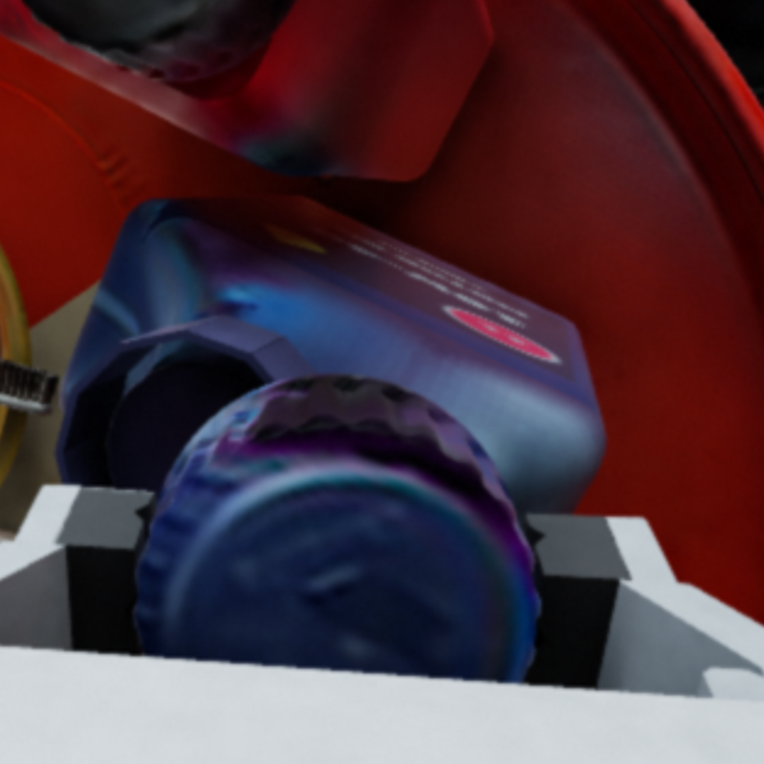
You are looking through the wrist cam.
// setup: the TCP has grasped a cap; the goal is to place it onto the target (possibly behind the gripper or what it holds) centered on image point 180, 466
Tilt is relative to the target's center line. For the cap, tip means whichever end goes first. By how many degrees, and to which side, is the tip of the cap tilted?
11° to the left
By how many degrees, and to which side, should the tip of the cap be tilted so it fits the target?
11° to the right
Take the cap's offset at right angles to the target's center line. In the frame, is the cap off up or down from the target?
down
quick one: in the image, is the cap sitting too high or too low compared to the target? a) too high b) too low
b
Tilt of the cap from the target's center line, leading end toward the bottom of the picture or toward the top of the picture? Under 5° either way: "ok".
ok
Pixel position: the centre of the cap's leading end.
x=331, y=552
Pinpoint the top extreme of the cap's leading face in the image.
x=337, y=373
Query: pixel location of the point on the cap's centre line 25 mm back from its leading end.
x=332, y=616
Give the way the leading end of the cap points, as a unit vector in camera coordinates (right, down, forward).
[0.12, -0.23, 0.97]
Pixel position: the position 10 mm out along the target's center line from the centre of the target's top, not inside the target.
x=159, y=481
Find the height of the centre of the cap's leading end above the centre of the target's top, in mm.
18.9 mm
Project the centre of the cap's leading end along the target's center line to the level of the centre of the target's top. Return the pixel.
x=353, y=514
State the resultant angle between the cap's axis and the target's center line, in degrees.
11°
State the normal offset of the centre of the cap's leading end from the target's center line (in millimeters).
28.0 mm
